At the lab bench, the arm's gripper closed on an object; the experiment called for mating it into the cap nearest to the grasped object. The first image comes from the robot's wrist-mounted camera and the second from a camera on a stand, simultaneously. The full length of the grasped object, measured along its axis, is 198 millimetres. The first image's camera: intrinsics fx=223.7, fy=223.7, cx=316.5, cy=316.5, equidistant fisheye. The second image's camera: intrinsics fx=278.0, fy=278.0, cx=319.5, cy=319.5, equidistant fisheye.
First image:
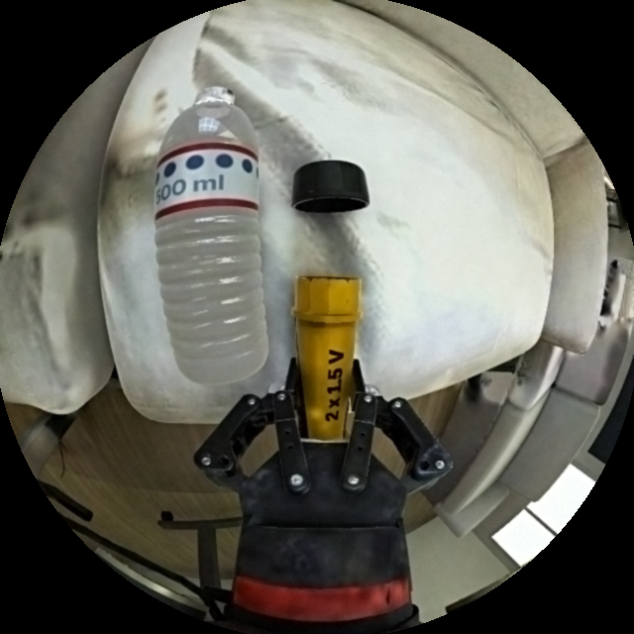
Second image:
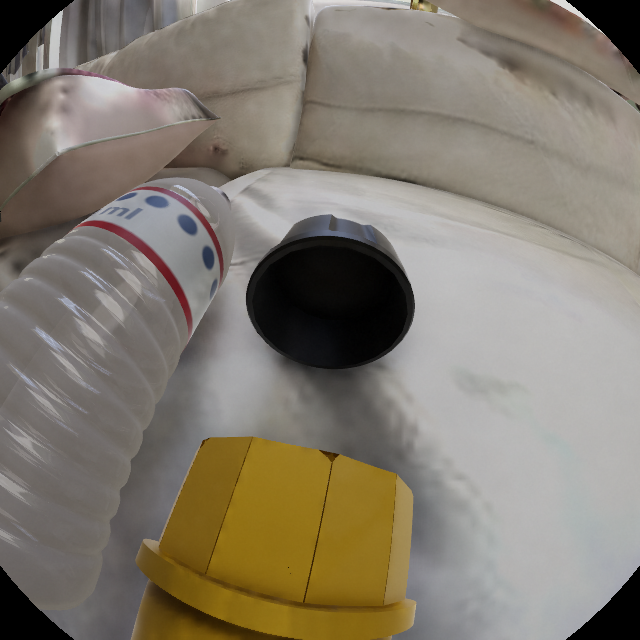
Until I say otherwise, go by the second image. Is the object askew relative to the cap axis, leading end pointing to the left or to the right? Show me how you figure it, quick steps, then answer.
Leading end at (300, 487)
20 mm back along its center line: (278, 576)
If it were straight, that would be at (287, 578)
The difference has a component of 9.6 px to the left
At about 5.39 px/mm, that's 9.6 / 5.39 = 1.8 mm
Its tail end leans asin(1.8 / 20) = 5° that way, so its leading end points to the right
Answer: right

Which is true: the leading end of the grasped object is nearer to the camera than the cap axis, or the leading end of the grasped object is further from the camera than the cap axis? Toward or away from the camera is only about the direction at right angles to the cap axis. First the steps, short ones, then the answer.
The second image: leading end at (300, 487), cap at (328, 316)
The first image: leading end at (328, 277), cap at (330, 206)
Let g be the gap along the axis, d the offset away from the second image's camera, and s the offset to the right in the second image
s ≈ -1.8 mm
In the second image it looks 36.0 mm out along the axis: 0.66 g + 0.75 d + 0.01 s = 36.0
In the first image it looks 48.8 mm out along the axis: 0.98 g + 0.2 d + 0.08 s = 48.8
Solving: g = 48.9 mm, d = 5.0 mm
Answer: further
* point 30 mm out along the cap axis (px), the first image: (332, 249)
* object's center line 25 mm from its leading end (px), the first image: (327, 313)
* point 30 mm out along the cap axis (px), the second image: (319, 402)
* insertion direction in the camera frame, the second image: [0.09, -0.66, 0.74]
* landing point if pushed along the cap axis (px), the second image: (321, 328)
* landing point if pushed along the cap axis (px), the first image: (325, 207)

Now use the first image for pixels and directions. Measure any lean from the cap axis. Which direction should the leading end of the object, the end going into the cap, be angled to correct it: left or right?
left

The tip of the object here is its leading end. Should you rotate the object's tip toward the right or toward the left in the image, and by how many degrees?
Toward the left, 4°
